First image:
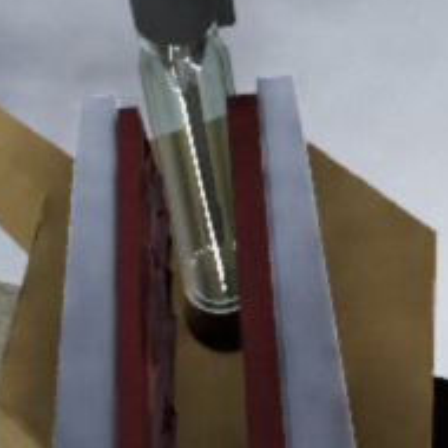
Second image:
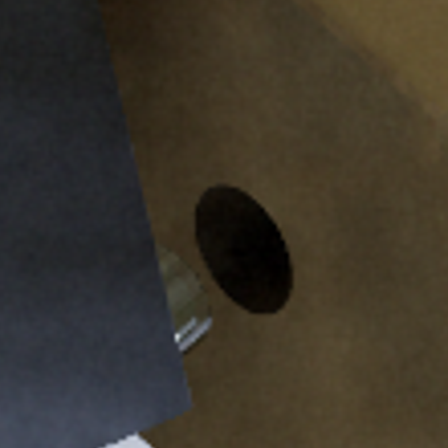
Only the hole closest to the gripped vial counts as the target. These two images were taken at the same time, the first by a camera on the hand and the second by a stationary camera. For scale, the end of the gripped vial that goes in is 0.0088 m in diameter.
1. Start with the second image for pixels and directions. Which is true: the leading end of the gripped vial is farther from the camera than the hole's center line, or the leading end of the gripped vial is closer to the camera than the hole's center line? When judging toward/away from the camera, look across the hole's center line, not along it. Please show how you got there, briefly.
The second image: leading end at (163, 289), hole at (243, 250)
The first image: leading end at (222, 278), hole at (226, 308)
Let g be the gap along the axis, d the offset away from the second image's camera, and s the offset downward in the second image
s ≈ -0.2 mm
In the second image it looks 6.1 mm out along the axis: 0.82 g + 0.57 d = 6.1
In the first image it looks -0.6 mm across the axis (right is positive): 0.92 d - 0.38 s = -0.6
Solving: g = 7.9 mm, d = -0.7 mm
Answer: Closer
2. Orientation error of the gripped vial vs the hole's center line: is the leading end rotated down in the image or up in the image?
Up
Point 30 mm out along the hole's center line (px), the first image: (237, 165)
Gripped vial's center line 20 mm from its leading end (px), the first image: (201, 159)
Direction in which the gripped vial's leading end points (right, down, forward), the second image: [0.52, -0.50, 0.69]
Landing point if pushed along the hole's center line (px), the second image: (247, 244)
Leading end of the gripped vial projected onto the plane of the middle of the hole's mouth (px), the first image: (220, 312)
